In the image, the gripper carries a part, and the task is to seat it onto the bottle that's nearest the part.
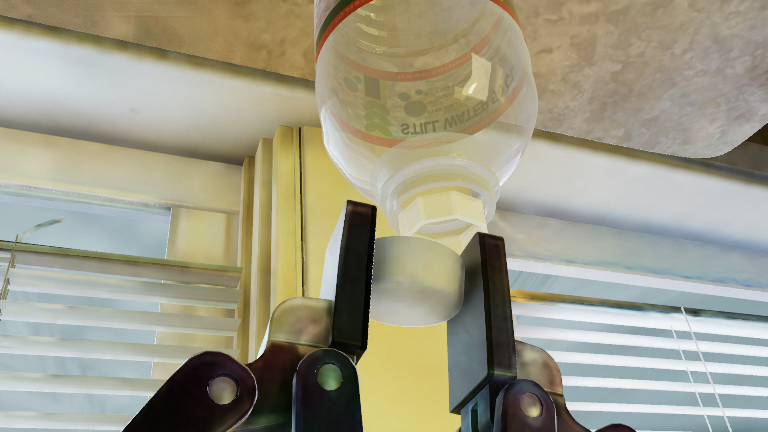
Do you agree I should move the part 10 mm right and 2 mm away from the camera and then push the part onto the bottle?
Not yet. Tilt the part's tail end 9.2° right, pivoting on its leading end. Then make that move, and push it straight on.
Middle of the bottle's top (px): (445, 241)
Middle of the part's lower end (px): (406, 264)
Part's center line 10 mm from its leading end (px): (403, 302)
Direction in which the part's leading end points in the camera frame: [0.09, -0.84, 0.54]
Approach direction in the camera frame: [-0.07, -0.81, 0.58]
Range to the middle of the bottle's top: 16.7 cm
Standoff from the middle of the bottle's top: 7 mm
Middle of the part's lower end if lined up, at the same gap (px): (449, 263)
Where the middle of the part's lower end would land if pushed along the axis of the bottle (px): (404, 242)
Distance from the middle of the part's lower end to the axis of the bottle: 10 mm
